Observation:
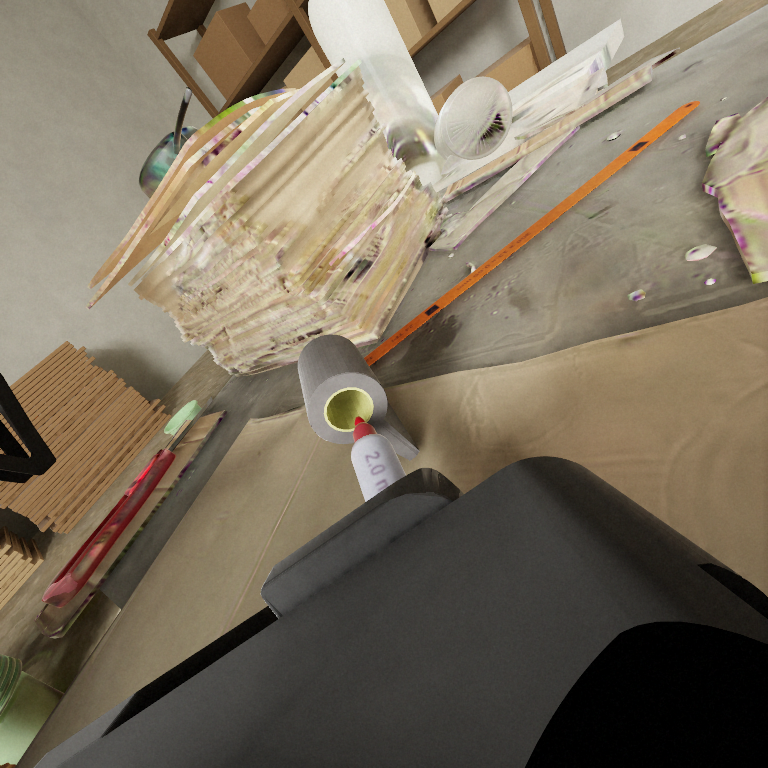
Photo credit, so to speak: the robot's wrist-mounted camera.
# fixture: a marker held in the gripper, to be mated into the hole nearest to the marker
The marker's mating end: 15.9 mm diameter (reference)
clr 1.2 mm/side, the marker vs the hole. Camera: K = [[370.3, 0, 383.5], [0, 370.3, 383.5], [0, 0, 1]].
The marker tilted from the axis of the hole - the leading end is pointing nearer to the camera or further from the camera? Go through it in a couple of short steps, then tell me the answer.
Leading end at [357, 417]
30 mm back along its center line: [380, 473]
If it were straight, that would be at [376, 461]
The difference has a component of 13.9 px further from the camera
At about 2.22 px/mm, that's 13.9 / 2.22 = 6.3 mm
Its back end leans asin(6.3 / 30) = 12° that way, so its leading end points nearer to the camera
So: Nearer

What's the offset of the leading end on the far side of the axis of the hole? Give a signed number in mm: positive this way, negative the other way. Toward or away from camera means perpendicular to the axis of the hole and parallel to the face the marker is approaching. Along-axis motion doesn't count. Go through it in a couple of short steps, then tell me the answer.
Leading end at [357, 417], hole at [349, 410]
Gap along the axis ≈ 0.3 mm
Pushed straight in, it lands at [357, 417]
Its miss has a component of 10.1 px further from the camera
Scale that way ≈ 2.07 px/mm
Offset = 10.1 / 2.07 = 4.9 mm
So: +4.9

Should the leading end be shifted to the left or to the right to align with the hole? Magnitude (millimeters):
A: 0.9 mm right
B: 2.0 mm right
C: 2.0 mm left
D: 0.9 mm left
C

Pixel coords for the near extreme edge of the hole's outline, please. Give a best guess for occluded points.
[341, 391]

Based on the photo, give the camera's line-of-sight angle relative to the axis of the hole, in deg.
31°

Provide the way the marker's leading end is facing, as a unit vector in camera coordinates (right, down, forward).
[-0.32, -0.59, 0.74]

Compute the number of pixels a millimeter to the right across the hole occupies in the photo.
2.5
